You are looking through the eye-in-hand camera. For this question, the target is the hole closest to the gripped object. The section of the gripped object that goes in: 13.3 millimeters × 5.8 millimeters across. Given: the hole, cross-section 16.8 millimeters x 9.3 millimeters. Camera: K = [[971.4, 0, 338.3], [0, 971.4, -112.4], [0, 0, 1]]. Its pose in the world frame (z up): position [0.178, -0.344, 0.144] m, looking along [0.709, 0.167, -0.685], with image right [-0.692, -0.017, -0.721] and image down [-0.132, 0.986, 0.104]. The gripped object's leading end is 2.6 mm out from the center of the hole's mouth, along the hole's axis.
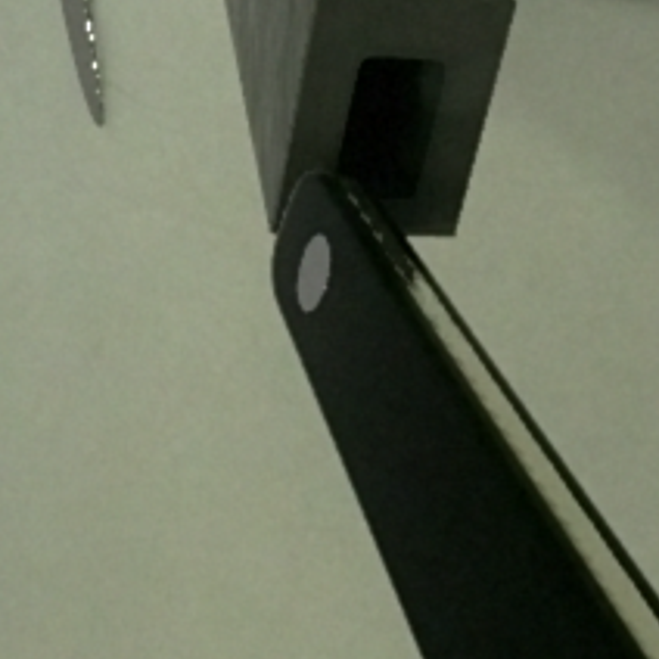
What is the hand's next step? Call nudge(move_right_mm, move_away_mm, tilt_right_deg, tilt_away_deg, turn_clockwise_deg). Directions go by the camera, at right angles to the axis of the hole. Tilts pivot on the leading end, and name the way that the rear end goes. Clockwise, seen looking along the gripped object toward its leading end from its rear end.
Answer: nudge(10.5, -4.0, -8, 9, -14)
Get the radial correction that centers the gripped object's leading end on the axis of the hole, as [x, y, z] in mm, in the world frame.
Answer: [-5.7, -7.0, -6.6]
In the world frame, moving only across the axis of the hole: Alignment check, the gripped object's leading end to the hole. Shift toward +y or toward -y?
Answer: -y
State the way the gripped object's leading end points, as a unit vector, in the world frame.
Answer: [0.89, 0.01, -0.46]
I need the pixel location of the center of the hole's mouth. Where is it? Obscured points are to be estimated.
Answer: (389, 130)
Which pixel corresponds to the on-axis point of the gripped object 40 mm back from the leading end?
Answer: (473, 520)
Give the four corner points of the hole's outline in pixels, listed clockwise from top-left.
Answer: (360, 55), (449, 60), (415, 199), (330, 197)
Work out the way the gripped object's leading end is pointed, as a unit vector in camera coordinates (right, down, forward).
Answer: [-0.29, -0.16, 0.94]
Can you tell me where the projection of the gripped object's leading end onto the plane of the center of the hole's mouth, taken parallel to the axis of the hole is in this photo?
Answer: (302, 195)
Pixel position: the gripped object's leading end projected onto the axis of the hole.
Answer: (395, 145)
